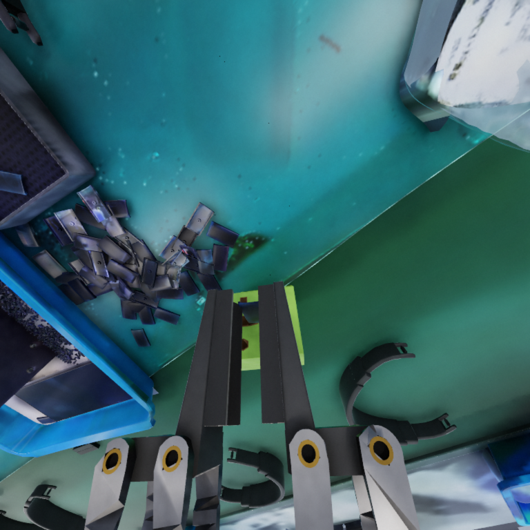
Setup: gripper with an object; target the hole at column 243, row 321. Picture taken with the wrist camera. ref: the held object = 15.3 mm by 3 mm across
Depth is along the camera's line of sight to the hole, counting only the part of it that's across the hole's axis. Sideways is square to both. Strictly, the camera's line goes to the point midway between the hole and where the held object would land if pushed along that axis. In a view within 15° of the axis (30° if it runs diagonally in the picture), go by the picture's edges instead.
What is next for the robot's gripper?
Move the object 10 mm to the left and 13 mm further from the camera. Then slide it straight in.

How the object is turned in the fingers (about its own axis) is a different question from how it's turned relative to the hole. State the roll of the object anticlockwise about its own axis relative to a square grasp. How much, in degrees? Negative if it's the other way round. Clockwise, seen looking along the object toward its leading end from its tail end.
0
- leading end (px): (260, 321)
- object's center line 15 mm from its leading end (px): (255, 311)
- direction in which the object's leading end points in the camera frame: [0.15, 0.58, 0.80]
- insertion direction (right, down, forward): [0.16, 0.58, 0.80]
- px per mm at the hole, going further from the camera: 1.3
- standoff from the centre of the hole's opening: 15 mm
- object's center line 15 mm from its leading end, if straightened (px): (255, 311)
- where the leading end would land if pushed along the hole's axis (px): (263, 328)
